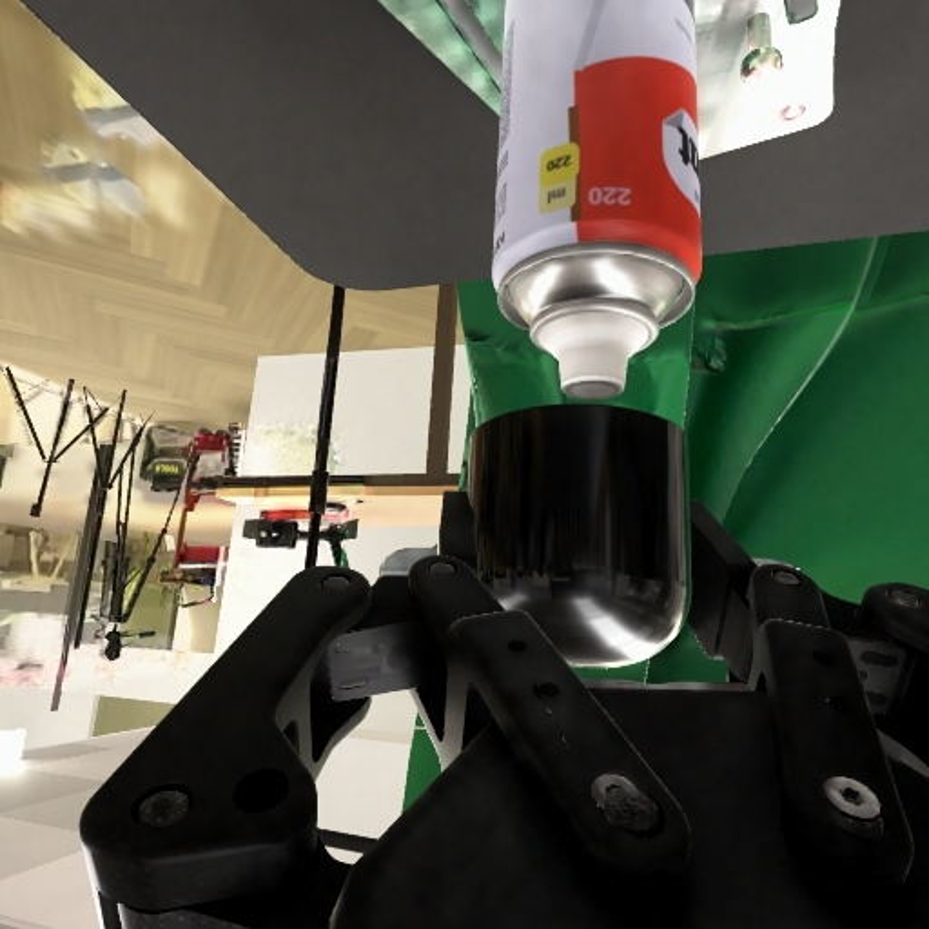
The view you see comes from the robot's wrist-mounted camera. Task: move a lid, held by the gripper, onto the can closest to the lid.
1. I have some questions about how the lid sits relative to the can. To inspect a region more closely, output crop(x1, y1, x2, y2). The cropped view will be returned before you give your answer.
crop(410, 320, 750, 660)
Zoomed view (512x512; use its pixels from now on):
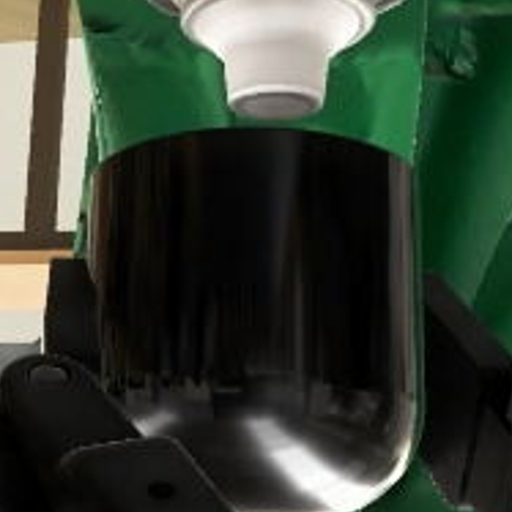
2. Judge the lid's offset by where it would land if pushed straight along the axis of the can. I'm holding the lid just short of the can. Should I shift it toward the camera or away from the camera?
I should shift it toward the camera.
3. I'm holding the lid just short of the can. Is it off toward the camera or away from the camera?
It's off away from the camera.
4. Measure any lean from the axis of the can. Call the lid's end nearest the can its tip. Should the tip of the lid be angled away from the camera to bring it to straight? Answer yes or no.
no
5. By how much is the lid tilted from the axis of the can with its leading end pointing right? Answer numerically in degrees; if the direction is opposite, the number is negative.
0
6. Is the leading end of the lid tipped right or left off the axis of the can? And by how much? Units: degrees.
0 degrees
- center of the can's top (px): (275, 107)
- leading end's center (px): (250, 189)
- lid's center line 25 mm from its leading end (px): (248, 337)
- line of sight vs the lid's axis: 70 degrees
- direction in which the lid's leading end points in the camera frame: [0.06, -0.95, 0.31]
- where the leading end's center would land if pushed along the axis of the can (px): (251, 114)
